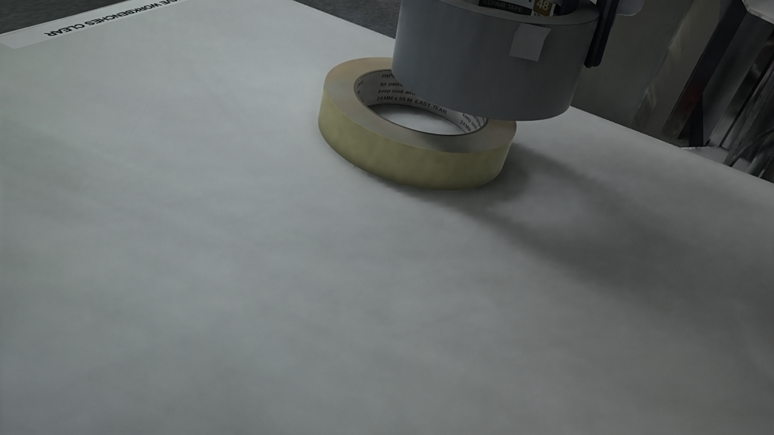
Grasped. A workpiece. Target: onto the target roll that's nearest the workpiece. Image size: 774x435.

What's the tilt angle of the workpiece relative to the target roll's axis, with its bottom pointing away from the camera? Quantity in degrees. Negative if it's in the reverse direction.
-1
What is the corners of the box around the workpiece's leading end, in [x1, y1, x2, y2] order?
[391, 46, 570, 121]
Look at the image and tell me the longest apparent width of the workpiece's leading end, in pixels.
183 px
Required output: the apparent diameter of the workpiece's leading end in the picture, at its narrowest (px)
65 px
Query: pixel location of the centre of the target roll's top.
(421, 99)
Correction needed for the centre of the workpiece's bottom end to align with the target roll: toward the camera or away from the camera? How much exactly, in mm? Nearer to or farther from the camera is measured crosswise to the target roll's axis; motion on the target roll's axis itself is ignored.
Away, 3.8 mm
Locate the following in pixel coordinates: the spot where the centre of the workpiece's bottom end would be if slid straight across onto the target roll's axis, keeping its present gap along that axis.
(431, 63)
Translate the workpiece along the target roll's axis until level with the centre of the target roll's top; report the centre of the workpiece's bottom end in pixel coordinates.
(468, 116)
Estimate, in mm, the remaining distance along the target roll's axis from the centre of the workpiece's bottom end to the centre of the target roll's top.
23.3 mm
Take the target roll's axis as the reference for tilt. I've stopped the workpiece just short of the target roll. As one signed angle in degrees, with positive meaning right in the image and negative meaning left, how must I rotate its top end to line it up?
4°
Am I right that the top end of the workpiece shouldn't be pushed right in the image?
No
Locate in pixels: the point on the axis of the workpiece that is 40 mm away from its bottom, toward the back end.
(498, 8)
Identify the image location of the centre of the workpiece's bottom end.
(480, 80)
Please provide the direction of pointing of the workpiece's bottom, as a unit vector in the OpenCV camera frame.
[-0.14, 0.82, 0.55]
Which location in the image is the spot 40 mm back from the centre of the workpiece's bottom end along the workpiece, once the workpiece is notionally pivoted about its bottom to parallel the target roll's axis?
(503, 10)
